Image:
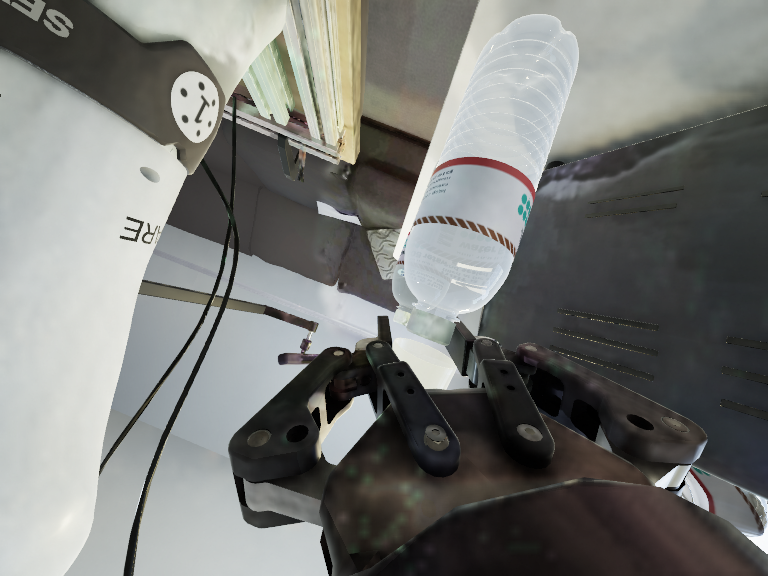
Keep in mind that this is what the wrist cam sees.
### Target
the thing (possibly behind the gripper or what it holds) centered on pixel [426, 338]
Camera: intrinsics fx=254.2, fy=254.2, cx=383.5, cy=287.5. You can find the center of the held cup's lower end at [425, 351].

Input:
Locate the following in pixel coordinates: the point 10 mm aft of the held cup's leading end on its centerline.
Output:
[419, 367]
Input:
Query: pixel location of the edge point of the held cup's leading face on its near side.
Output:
[422, 360]
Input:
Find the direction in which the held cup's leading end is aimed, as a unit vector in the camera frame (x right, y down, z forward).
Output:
[0.35, -0.93, -0.07]
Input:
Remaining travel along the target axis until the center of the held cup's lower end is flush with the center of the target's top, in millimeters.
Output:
8 mm
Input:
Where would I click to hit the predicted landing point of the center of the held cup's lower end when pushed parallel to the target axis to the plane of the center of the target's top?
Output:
[429, 339]
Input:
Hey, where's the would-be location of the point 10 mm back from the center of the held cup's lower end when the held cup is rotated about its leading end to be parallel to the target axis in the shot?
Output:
[419, 367]
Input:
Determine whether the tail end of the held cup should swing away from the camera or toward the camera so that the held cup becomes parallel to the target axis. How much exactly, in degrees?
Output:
Toward, 9.0 deg
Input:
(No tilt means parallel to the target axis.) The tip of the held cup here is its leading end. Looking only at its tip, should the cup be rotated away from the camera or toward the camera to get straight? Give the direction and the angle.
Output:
Away from the camera, 9.0°
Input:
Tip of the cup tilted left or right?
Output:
Right
